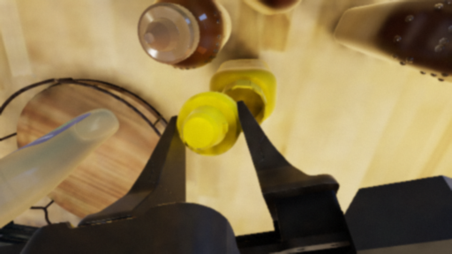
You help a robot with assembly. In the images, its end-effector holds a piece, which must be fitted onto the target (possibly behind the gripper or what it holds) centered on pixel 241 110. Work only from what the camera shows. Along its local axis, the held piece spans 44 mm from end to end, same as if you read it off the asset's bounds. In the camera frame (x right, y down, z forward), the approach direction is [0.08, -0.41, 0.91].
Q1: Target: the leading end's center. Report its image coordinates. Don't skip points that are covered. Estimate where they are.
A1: (212, 121)

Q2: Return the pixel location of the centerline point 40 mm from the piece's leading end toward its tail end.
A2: (199, 131)

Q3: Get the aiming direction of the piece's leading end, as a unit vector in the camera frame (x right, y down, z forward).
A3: [0.12, -0.16, 0.98]

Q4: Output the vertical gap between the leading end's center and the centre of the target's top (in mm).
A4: 6.7 mm

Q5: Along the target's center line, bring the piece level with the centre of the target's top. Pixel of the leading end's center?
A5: (214, 117)

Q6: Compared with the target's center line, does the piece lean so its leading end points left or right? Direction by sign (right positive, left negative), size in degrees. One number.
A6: 5

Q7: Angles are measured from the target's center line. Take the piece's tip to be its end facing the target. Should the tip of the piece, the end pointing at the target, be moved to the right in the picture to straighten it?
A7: No

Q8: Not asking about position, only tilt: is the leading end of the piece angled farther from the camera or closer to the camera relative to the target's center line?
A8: Farther

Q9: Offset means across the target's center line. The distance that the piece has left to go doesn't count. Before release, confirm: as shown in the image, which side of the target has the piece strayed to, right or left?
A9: Left

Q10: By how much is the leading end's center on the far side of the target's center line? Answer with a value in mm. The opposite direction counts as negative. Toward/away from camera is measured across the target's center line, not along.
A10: 10.1
